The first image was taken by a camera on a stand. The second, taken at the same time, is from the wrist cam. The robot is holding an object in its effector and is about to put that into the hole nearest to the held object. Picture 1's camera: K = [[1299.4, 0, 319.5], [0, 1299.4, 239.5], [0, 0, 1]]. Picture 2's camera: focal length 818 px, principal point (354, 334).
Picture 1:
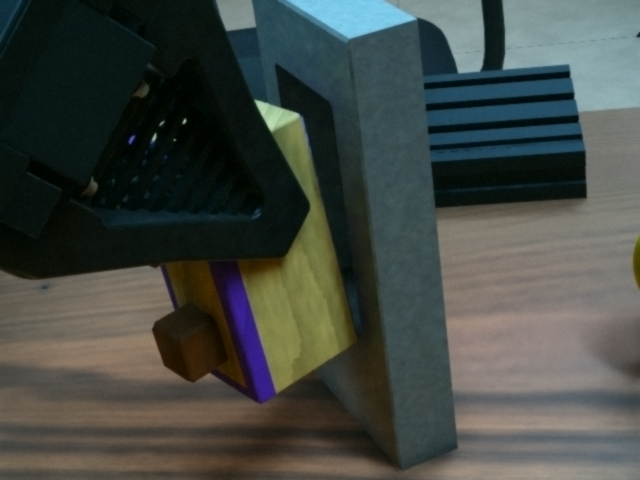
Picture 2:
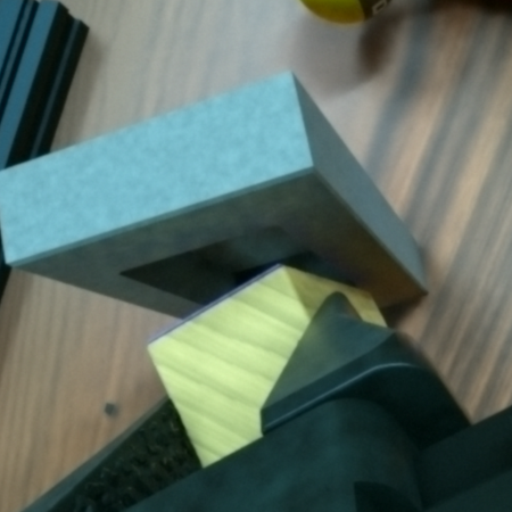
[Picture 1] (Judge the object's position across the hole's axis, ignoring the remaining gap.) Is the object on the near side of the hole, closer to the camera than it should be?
Yes
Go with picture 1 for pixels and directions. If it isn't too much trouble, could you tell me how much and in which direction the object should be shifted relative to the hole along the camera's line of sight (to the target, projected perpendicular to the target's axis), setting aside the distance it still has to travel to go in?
1.2 mm away from the camera
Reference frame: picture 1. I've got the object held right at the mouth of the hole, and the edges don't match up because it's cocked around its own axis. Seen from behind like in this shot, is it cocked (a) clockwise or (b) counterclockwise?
b
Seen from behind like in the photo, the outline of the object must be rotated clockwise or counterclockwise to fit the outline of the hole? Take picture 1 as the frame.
clockwise
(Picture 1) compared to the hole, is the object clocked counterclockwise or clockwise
counterclockwise
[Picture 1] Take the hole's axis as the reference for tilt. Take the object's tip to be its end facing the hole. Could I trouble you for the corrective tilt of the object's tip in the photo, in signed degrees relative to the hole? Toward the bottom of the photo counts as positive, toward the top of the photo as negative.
+10°
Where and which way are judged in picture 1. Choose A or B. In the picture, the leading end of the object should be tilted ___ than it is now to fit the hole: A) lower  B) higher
A
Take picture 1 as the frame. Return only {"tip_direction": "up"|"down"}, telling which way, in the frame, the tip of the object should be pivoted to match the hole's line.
{"tip_direction": "down"}
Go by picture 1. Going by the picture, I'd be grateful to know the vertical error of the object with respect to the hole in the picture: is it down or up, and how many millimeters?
Down, 1.5 mm
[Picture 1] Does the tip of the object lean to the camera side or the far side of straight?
It leans to the far side, by 10°.
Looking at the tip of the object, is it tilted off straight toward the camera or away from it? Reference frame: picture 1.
Away
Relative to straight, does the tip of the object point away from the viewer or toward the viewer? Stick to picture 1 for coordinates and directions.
away
